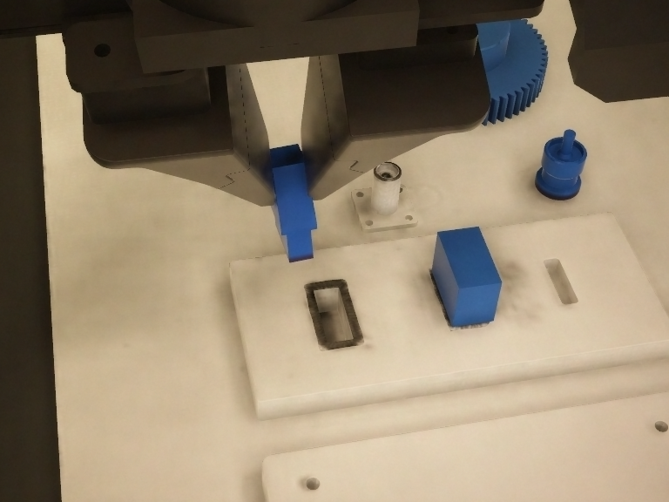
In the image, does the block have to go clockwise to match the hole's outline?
Yes.
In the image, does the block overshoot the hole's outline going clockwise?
No.
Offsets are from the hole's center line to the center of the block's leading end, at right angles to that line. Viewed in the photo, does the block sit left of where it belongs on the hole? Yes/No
Yes
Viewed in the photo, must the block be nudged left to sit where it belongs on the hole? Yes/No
No
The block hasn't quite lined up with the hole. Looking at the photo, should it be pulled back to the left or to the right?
It should be pulled back to the right.
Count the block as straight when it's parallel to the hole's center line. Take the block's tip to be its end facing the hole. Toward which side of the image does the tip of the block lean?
Right
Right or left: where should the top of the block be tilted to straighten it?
right
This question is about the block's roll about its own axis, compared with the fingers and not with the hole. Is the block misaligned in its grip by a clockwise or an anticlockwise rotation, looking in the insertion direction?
Anticlockwise
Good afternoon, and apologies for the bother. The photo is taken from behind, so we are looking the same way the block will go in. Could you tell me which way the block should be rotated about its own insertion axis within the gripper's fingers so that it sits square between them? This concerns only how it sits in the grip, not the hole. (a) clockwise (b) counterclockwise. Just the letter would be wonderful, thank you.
a
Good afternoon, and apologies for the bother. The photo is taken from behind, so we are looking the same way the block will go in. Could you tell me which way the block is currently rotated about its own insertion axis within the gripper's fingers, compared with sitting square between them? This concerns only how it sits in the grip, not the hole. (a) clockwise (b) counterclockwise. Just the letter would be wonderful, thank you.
b
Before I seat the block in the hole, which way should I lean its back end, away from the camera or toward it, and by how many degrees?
Toward the camera, by 11 degrees.
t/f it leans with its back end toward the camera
false
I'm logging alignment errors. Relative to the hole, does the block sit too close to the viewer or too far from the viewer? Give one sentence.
It sits too far from the viewer.
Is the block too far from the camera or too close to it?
Too far from the camera, by 10 mm.
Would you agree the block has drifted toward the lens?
No
